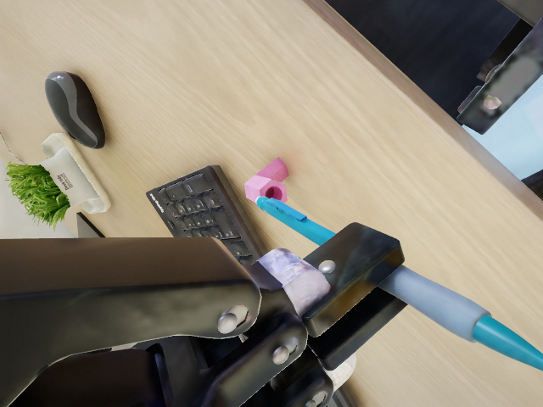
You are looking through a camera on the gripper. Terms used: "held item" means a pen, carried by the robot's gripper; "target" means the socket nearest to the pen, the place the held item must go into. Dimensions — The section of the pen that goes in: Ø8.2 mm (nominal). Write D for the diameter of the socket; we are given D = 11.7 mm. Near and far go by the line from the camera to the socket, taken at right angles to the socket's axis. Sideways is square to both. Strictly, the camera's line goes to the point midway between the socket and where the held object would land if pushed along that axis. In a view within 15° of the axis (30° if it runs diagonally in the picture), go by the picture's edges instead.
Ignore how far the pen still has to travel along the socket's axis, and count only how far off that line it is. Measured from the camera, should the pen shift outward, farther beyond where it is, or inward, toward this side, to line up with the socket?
Outward

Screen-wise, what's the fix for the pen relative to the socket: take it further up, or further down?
Take it further up on the screen.

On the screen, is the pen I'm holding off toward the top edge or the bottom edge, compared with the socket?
bottom

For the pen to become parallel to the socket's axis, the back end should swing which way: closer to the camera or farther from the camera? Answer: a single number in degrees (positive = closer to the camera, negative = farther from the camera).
7.4

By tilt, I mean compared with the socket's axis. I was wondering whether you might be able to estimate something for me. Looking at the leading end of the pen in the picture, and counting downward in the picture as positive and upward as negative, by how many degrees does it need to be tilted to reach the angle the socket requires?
+1.9°

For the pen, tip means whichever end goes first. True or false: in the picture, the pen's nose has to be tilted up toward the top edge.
False

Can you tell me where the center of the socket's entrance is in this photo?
(273, 195)

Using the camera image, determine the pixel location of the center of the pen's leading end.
(259, 200)

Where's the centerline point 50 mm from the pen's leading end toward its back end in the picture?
(300, 224)

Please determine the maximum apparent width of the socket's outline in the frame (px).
18 px

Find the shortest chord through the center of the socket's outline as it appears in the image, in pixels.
17 px

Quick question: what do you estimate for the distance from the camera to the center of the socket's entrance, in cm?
19.0 cm

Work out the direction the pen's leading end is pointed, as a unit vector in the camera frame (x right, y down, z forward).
[-0.43, -0.23, 0.87]

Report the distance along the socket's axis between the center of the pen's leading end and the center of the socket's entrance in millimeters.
1.2 mm

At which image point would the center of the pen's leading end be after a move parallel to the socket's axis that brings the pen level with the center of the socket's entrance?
(259, 200)

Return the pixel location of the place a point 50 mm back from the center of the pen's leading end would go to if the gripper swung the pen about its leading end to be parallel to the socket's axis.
(291, 216)
